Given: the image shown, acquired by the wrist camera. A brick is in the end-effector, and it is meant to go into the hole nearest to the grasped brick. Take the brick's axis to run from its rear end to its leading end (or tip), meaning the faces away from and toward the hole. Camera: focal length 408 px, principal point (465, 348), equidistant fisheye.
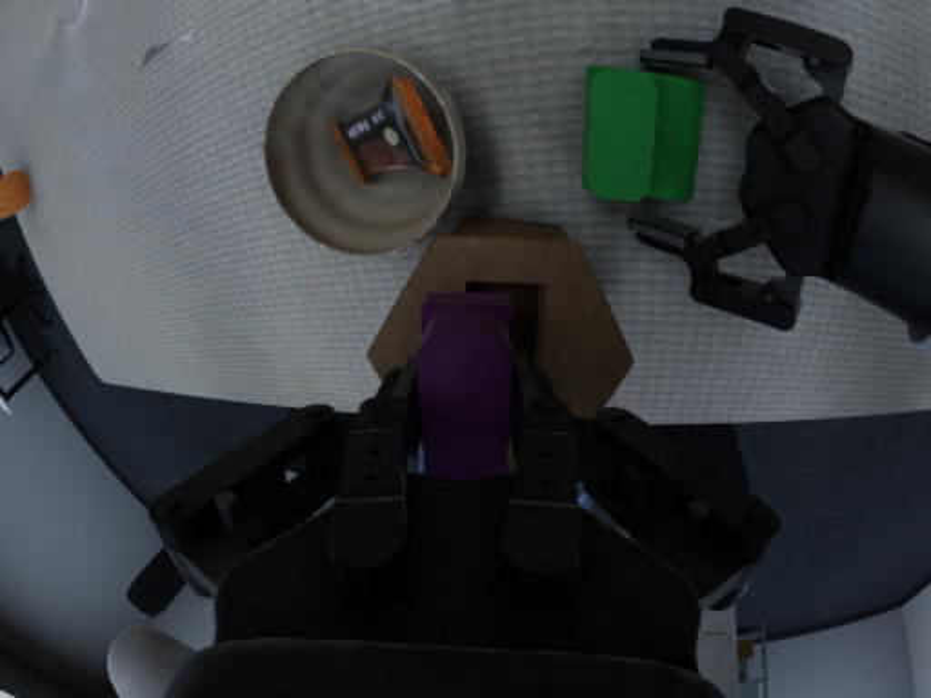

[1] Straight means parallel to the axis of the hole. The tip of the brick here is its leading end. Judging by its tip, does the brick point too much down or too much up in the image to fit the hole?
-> up
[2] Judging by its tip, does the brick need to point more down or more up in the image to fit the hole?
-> down
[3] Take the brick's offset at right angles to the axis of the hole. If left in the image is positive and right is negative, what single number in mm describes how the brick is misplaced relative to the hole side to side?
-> +15 mm
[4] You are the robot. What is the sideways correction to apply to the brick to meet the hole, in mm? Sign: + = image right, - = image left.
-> +15 mm
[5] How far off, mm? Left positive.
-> 15 mm
